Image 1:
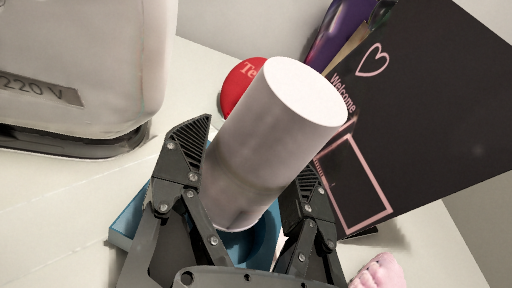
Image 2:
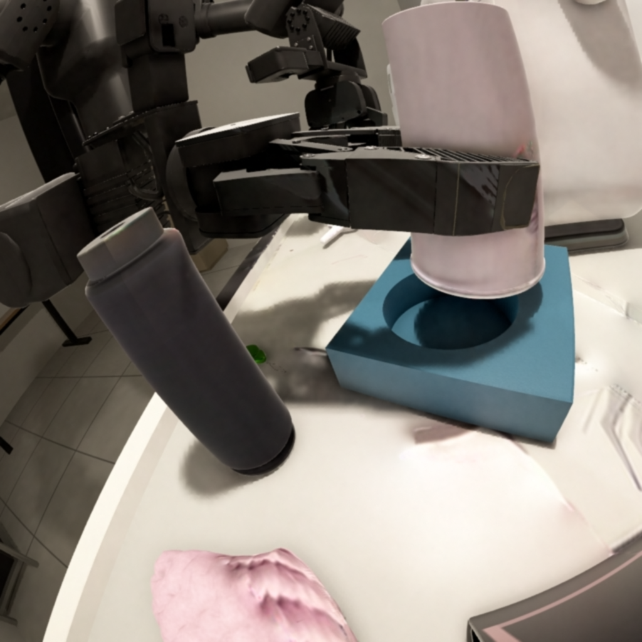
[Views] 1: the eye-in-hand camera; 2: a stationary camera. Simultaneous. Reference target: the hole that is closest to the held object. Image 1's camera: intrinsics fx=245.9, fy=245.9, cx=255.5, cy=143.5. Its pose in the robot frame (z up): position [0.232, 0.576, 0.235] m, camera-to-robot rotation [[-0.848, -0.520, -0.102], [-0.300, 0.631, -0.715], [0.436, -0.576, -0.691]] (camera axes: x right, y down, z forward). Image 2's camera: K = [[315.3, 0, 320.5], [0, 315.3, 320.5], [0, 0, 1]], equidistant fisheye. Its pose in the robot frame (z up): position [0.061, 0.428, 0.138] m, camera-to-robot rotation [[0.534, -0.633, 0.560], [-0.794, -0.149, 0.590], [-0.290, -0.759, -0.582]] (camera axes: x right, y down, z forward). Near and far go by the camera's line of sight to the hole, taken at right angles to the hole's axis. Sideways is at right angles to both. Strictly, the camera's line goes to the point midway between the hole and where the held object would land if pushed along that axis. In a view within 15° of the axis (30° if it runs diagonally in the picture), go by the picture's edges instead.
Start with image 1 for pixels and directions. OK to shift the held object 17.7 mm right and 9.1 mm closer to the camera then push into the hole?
Yes. It's already straight, so go ahead.
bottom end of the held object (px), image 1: [227, 190]
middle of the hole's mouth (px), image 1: [228, 219]
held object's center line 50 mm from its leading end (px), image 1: [251, 158]
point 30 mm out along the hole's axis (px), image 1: [242, 205]
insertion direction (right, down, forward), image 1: [-0.44, 0.58, 0.69]
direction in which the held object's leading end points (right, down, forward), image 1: [-0.44, 0.60, 0.67]
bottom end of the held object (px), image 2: [478, 258]
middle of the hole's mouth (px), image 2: [450, 300]
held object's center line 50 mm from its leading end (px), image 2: [473, 165]
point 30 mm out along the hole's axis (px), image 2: [446, 250]
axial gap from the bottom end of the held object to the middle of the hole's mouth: 18.5 mm
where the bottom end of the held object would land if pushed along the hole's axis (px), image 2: [478, 287]
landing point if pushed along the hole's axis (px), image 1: [220, 199]
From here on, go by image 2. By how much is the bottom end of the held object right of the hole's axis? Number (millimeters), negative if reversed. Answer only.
+16.3
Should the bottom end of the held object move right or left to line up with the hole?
left
